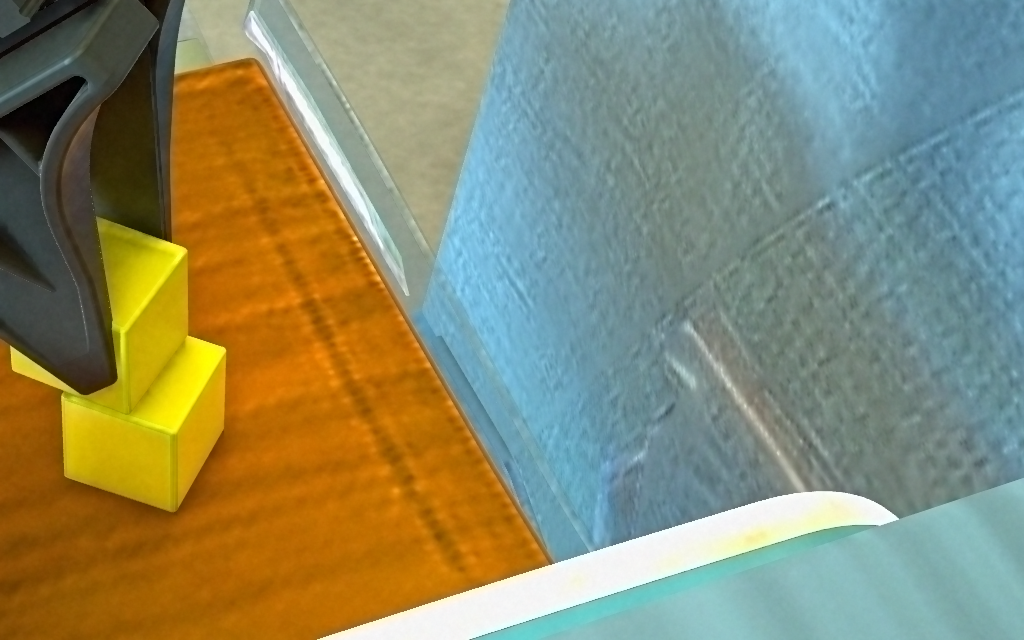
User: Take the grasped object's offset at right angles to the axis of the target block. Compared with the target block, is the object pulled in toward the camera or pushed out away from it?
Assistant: Pushed out

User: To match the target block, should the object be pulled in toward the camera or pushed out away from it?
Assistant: Pulled in

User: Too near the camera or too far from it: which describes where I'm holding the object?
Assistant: Too far from it.

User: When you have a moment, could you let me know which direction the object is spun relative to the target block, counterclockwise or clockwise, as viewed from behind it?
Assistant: Clockwise

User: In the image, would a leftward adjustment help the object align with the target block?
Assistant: No

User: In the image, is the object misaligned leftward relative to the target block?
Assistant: Yes
